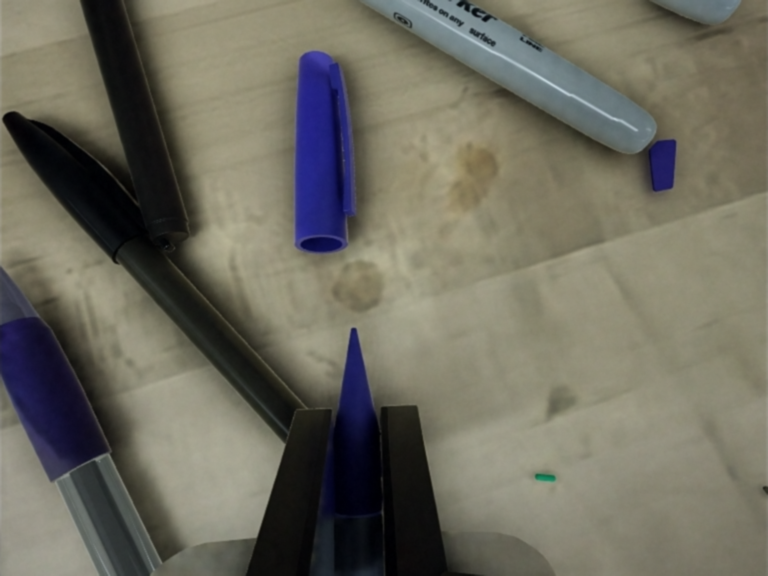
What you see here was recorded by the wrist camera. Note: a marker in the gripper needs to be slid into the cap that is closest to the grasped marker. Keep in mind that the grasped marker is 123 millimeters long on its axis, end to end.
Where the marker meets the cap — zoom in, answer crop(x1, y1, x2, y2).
crop(190, 170, 550, 530)
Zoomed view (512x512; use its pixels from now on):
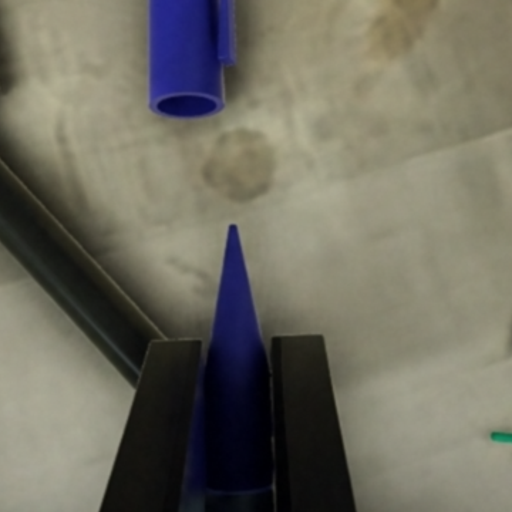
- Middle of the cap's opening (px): (187,106)
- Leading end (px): (232,224)
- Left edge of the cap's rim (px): (156,107)
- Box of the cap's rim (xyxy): [156, 95, 216, 116]
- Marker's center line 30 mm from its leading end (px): (239,465)
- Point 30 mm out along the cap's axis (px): (192,301)
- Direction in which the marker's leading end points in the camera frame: [-0.05, -0.97, 0.25]
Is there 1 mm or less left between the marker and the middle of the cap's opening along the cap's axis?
No
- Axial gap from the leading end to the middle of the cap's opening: 20.7 mm
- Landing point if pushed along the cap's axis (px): (226,81)
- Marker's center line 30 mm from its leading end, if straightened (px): (243,465)
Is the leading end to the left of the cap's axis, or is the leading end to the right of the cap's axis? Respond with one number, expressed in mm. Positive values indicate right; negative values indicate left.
6.0
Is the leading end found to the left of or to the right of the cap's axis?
Right
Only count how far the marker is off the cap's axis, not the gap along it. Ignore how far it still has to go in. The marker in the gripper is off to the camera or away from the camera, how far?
To the camera, 9.5 mm.
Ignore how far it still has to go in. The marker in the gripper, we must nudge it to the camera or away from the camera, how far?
Away from the camera, 9.5 mm.
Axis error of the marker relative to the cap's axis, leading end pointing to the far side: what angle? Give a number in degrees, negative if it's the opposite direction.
0
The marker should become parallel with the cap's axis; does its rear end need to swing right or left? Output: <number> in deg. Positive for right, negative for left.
1
